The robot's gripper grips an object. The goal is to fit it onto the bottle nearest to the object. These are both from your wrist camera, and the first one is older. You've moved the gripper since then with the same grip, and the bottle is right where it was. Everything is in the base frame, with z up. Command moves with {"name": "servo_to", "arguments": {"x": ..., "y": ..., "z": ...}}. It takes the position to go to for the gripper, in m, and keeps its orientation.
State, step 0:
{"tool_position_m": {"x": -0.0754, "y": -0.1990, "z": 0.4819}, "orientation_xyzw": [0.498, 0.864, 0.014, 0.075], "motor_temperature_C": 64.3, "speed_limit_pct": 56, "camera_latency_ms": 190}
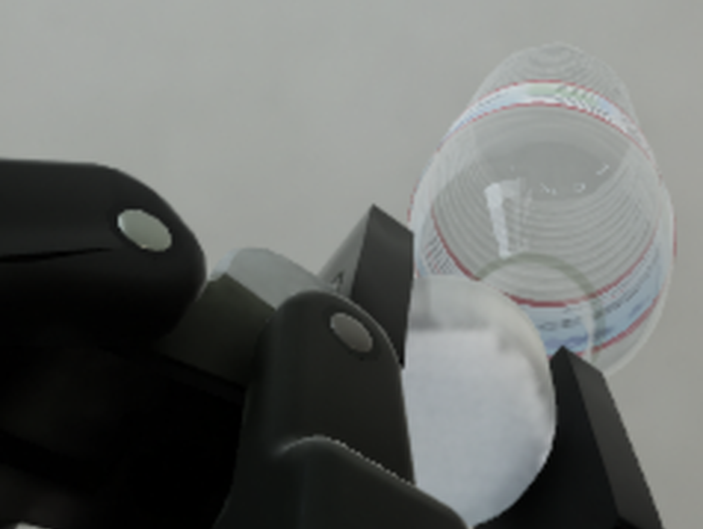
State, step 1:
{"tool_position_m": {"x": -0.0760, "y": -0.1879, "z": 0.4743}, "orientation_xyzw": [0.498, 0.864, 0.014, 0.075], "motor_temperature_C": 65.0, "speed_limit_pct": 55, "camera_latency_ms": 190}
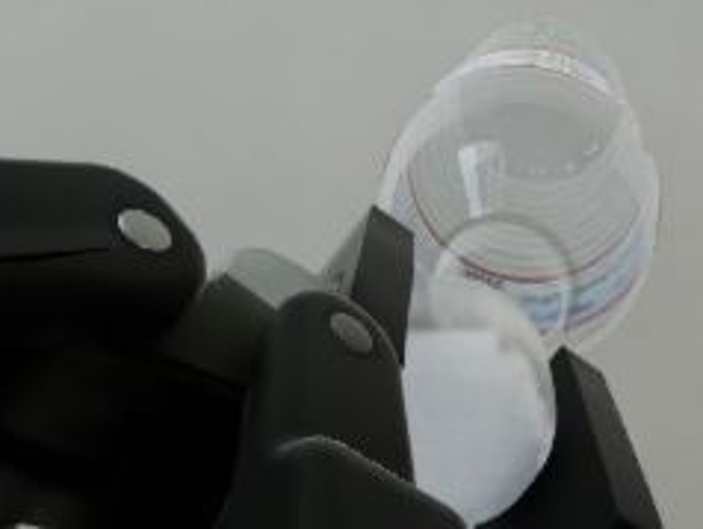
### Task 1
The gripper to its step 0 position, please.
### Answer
{"name": "servo_to", "arguments": {"x": -0.0754, "y": -0.1990, "z": 0.4819}}
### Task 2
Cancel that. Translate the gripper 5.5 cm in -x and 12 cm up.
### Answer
{"name": "servo_to", "arguments": {"x": -0.1310, "y": -0.1879, "z": 0.5943}}
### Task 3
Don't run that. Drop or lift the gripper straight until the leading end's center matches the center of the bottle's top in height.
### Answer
{"name": "servo_to", "arguments": {"x": -0.0760, "y": -0.1879, "z": 0.4448}}
